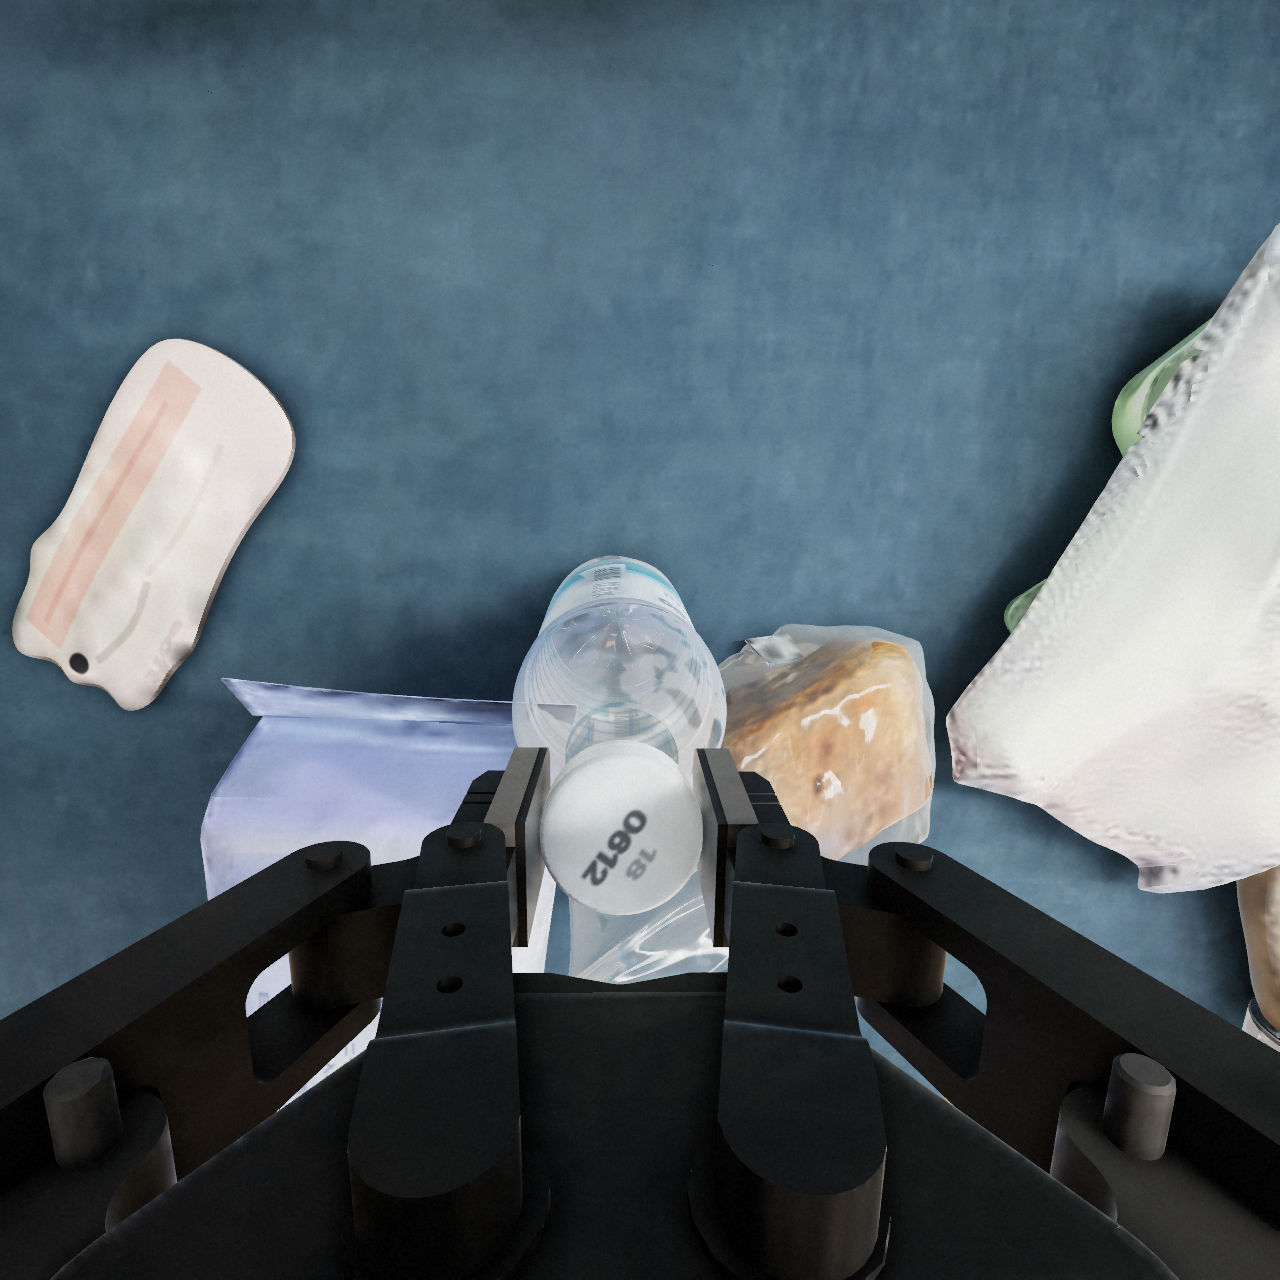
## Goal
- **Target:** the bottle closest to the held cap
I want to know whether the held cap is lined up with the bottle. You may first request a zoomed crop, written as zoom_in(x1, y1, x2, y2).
zoom_in(510, 670, 730, 890)
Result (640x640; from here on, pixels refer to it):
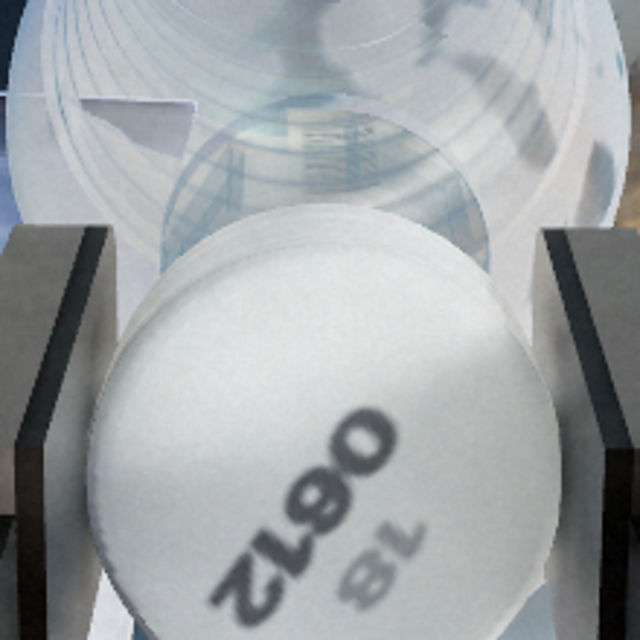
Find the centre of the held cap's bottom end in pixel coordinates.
[323, 414]
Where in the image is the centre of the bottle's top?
[327, 334]
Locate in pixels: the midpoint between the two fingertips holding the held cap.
[325, 392]
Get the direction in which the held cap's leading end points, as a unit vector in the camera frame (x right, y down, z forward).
[-0.03, -0.05, 1.00]
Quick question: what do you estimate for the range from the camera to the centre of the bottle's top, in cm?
16.1 cm
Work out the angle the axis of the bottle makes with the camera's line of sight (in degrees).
25°
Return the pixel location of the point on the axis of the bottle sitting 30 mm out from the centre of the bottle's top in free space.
[337, 554]
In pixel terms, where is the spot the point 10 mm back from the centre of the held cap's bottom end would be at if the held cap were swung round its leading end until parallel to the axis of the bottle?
[326, 485]
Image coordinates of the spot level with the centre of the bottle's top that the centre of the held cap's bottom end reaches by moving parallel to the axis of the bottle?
[322, 377]
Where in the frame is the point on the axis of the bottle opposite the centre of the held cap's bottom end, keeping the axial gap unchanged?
[329, 370]
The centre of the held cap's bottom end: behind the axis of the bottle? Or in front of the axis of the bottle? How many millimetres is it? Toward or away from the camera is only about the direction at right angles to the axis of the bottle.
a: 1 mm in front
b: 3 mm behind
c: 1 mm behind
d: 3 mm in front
b
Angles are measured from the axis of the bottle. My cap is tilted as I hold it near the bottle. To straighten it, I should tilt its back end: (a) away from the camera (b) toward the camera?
a
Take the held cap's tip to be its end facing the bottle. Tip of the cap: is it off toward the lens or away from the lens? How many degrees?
Away from the lens, 12°
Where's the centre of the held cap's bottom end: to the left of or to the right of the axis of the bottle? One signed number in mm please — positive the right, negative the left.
-1
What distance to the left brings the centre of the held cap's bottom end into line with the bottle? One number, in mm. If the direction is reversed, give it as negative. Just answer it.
-1
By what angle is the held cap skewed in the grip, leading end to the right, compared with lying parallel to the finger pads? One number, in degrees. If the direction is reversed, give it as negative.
0
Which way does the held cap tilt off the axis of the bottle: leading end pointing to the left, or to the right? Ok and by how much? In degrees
0°
